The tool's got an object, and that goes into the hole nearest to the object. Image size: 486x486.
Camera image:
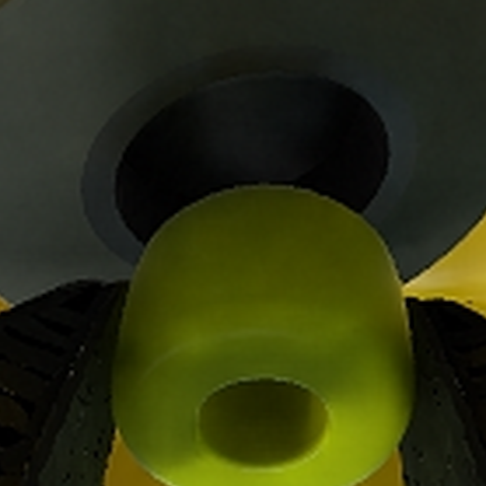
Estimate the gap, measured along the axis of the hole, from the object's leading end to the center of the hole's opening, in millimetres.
8 mm

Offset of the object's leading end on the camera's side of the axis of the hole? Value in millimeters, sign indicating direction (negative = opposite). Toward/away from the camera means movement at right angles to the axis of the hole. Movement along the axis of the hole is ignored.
-6

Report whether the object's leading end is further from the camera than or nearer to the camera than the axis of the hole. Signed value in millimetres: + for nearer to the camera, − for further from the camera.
-6

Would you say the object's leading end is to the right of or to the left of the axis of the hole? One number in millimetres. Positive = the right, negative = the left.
-1

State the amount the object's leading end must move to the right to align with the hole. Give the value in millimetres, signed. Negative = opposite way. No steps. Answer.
1

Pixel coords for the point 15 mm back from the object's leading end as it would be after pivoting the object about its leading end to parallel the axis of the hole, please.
(298, 403)

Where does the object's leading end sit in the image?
(268, 277)

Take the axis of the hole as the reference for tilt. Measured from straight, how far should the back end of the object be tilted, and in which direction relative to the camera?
13°, away from the camera

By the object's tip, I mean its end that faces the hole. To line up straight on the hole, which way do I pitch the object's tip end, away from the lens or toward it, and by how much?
Toward the lens, 13°

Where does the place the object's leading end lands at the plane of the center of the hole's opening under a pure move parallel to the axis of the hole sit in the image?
(254, 220)

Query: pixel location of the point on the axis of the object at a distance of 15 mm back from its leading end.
(264, 388)

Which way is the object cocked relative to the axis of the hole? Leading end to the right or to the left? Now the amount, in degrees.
Right, 10°

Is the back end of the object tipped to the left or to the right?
left

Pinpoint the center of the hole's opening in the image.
(257, 180)

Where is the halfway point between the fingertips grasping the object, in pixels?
(266, 311)

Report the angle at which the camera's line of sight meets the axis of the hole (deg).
48°

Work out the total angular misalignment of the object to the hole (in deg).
17°
